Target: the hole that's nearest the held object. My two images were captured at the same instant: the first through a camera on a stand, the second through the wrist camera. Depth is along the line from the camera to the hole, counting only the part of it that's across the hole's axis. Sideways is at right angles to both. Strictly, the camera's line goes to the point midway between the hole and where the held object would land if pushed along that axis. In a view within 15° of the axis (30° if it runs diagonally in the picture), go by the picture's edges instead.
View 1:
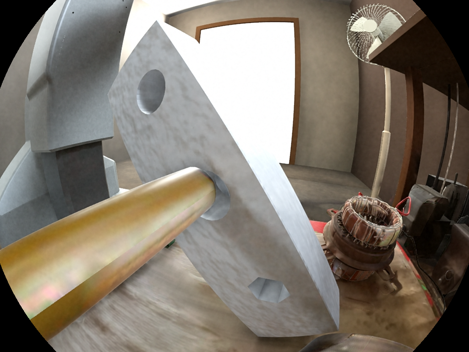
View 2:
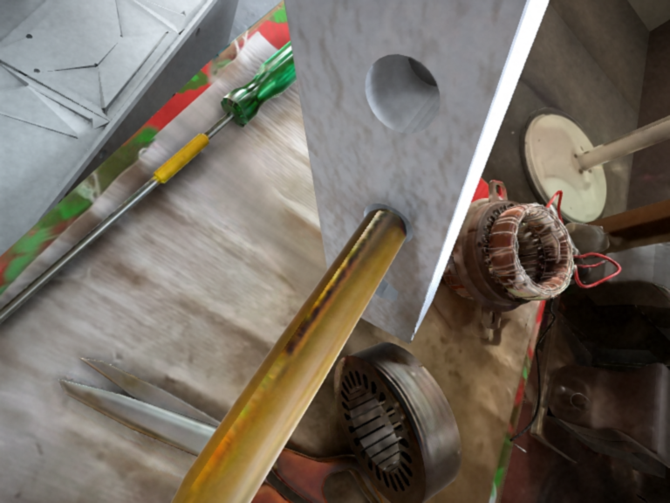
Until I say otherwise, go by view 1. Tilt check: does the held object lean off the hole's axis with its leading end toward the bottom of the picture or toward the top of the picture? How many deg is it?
0°
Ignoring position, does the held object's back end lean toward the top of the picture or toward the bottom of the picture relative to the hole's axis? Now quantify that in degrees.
0°
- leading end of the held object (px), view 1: (199,187)
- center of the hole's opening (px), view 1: (205,196)
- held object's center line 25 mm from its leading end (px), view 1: (160,209)
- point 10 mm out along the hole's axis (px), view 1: (193,204)
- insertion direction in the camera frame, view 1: [0.40, -0.26, 0.88]
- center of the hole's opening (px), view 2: (387,224)
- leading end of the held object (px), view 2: (389,222)
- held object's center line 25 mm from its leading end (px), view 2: (361,262)
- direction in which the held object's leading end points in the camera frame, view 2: [0.53, -0.72, 0.44]
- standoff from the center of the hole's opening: 2 mm
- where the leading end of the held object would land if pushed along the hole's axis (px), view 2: (391,218)
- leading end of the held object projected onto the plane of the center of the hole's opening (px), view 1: (202,185)
